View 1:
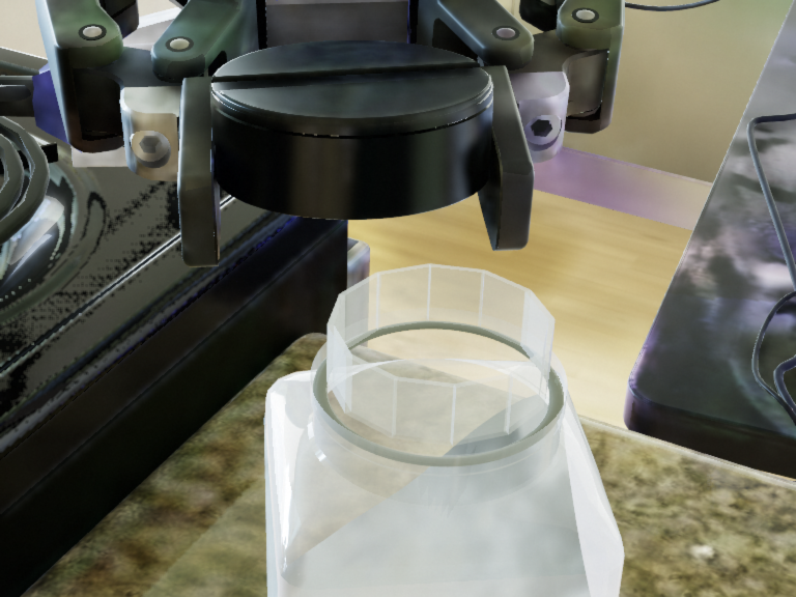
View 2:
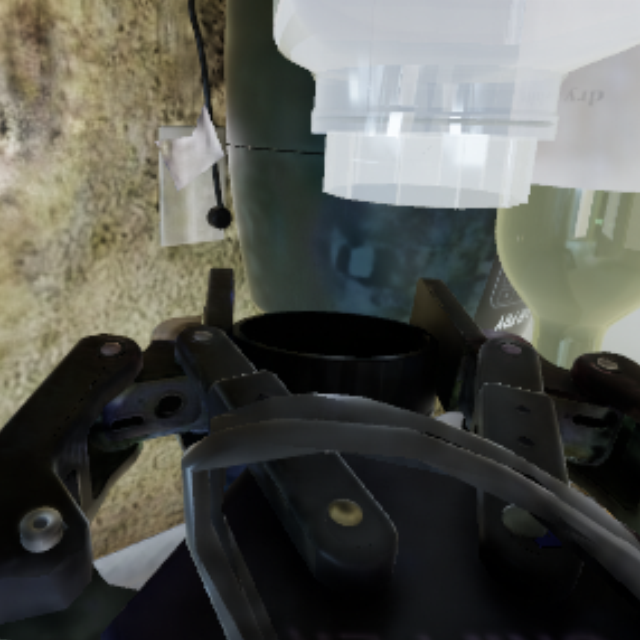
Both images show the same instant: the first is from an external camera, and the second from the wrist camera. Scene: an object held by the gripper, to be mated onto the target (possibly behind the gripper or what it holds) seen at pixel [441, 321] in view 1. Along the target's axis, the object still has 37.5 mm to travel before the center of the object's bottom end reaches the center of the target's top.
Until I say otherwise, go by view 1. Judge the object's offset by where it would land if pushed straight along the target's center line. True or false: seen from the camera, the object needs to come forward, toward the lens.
False
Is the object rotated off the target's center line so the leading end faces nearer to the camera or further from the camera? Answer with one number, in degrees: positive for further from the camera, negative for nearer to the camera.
-7
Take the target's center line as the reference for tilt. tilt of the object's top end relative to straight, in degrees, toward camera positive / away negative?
-7°
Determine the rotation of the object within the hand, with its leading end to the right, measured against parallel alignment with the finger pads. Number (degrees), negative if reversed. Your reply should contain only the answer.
0
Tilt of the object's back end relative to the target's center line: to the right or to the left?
left
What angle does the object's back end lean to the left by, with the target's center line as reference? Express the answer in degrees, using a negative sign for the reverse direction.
2
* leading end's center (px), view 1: [352, 170]
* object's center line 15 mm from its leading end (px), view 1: [352, 97]
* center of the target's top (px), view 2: [420, 193]
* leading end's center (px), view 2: [332, 330]
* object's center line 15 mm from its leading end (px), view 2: [329, 384]
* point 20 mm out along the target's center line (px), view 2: [412, 270]
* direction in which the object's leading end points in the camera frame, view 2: [0.03, -0.99, -0.13]
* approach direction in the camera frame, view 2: [0.02, -0.97, -0.26]
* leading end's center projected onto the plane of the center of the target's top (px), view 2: [341, 191]
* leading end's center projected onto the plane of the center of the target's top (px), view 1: [350, 327]
